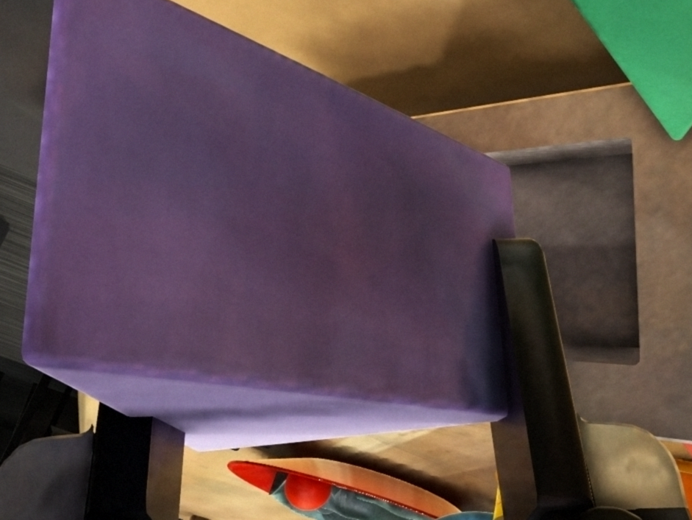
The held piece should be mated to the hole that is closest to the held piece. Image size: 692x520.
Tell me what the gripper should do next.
Tilt the held piece's rear end 12° toward the bottom of the picture, pivoting on its leading end. Twist it 11° clockwise, as seen from its rear end. Move the held piece 11.5 mm toward the top of the picture and 2.8 mm to the near side. Then guide it straight in.
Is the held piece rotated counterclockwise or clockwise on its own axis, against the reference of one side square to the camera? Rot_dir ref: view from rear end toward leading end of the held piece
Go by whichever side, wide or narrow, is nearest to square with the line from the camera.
Counterclockwise
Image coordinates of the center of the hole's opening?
[455, 254]
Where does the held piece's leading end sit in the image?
[338, 325]
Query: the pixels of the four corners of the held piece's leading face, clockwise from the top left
[204, 262], [513, 163], [535, 418], [199, 452]
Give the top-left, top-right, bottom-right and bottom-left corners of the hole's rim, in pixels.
[318, 171], [632, 135], [639, 366], [322, 343]
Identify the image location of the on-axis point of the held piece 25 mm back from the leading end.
[224, 304]
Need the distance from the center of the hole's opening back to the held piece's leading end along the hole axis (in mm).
32.3
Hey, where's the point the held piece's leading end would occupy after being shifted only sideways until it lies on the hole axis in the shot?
[345, 257]
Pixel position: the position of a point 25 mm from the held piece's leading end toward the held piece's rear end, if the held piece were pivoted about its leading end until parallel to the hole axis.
[223, 338]
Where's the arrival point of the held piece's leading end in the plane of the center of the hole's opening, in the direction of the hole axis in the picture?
[448, 312]
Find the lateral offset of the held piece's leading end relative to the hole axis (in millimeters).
11.8
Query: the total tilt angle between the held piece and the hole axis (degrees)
12
